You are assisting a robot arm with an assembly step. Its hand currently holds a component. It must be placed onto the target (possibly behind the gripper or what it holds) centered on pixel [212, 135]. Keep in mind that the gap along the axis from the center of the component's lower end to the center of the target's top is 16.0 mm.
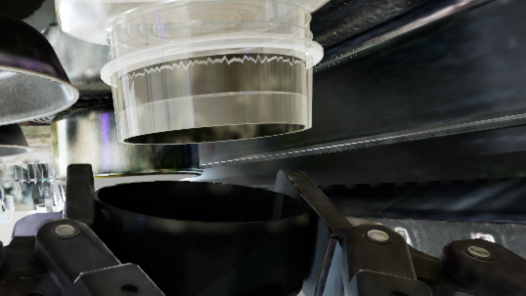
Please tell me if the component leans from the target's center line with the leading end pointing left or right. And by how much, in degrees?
7 degrees right
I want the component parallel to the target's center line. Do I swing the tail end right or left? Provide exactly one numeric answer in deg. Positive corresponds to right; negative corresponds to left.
7
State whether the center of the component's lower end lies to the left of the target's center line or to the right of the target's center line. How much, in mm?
4.7 mm left
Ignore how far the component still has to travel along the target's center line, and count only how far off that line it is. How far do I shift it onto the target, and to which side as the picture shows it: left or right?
4.7 mm to the right
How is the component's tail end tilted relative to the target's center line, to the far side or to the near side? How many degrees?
10 degrees to the far side
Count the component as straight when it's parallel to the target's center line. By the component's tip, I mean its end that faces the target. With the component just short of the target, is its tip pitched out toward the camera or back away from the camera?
Out toward the camera
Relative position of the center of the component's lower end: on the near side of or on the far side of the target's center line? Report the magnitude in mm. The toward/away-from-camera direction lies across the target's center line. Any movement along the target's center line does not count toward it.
Hard to tell from this view: somewhere between 6.0 mm to the near side and 7.0 mm to the far side. I'd look again from closer, or from another side.
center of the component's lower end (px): [197, 198]
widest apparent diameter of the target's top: 193 px
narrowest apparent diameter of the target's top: 16 px
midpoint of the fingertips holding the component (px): [181, 189]
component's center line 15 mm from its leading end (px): [193, 254]
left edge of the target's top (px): [118, 142]
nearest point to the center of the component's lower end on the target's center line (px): [215, 196]
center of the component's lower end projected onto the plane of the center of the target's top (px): [193, 135]
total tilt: 12 degrees
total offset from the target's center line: 5.1 mm
